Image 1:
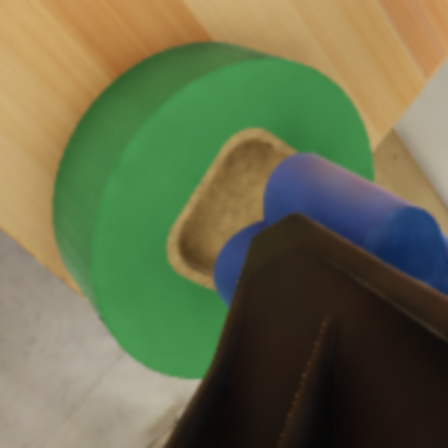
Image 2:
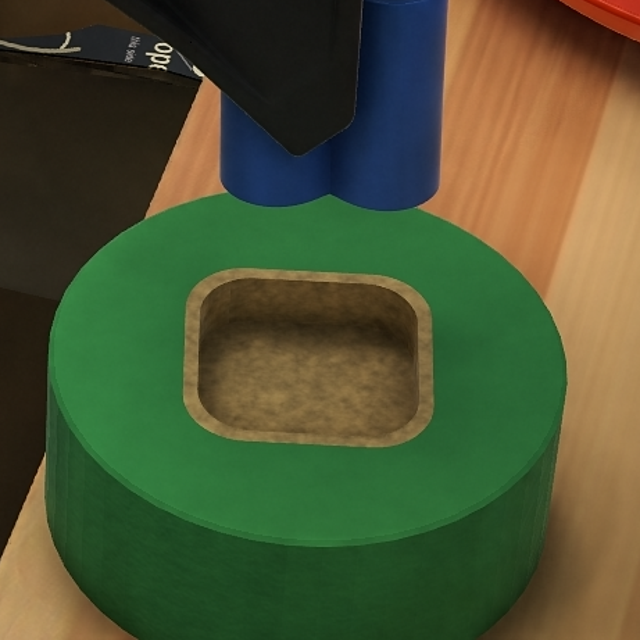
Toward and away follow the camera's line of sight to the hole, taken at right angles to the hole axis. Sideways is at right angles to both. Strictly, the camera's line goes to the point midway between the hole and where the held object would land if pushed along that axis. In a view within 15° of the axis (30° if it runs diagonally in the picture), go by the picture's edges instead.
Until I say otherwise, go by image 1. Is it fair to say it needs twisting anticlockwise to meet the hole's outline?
Yes

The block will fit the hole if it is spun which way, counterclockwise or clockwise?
counterclockwise

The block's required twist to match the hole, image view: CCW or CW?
CCW

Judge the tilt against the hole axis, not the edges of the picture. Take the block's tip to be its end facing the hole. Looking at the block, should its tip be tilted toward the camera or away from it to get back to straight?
toward

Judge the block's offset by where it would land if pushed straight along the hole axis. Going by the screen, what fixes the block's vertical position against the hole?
Bring it lower

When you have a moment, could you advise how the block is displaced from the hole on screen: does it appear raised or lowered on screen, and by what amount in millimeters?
Raised, 1 mm

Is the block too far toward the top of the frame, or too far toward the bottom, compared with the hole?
Too far toward the top

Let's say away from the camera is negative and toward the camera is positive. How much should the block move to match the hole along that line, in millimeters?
-11 mm

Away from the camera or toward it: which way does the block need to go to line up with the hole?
away
